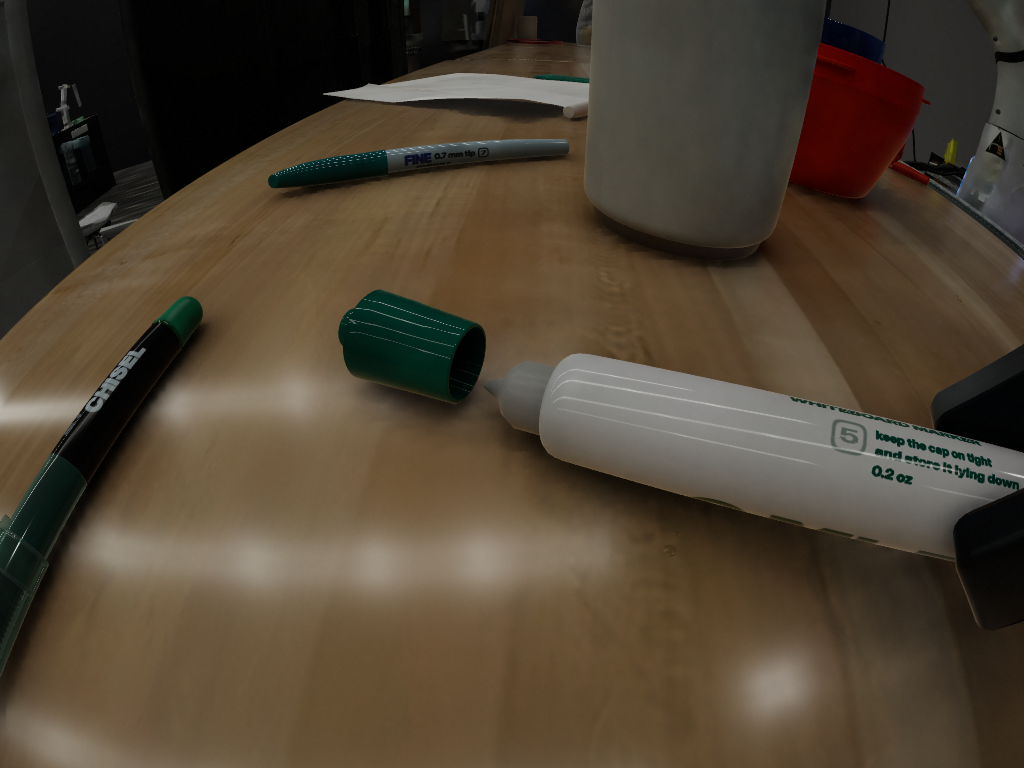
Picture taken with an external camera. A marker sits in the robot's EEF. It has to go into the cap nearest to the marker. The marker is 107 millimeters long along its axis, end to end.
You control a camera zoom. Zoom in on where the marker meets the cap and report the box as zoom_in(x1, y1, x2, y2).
zoom_in(410, 90, 810, 490)
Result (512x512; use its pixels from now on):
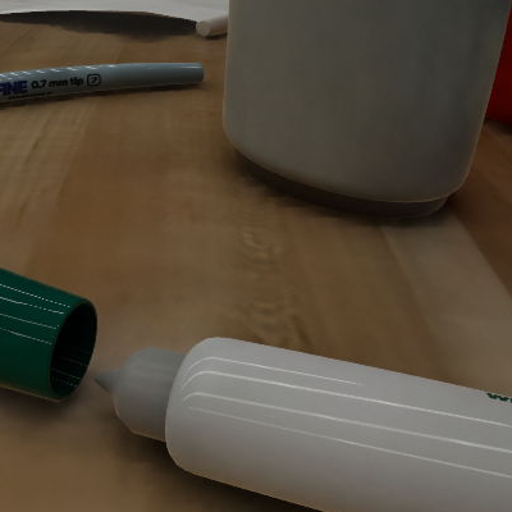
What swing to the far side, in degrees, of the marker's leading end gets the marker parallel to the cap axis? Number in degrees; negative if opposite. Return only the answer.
-12
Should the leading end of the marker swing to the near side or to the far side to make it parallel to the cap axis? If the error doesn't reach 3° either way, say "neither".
Near side
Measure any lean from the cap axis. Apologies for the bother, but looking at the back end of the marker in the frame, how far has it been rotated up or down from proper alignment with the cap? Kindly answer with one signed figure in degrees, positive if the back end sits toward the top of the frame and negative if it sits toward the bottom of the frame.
+4°
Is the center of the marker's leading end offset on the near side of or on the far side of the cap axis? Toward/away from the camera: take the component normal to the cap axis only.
Far side
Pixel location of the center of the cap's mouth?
(74, 350)
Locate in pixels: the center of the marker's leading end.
(96, 377)
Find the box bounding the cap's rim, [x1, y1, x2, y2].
[50, 303, 96, 397]
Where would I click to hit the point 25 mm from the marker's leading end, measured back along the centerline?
(266, 419)
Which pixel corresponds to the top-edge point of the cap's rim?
(89, 304)
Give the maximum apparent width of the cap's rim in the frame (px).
97
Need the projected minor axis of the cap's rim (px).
38
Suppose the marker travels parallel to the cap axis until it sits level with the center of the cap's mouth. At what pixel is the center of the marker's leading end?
(71, 369)
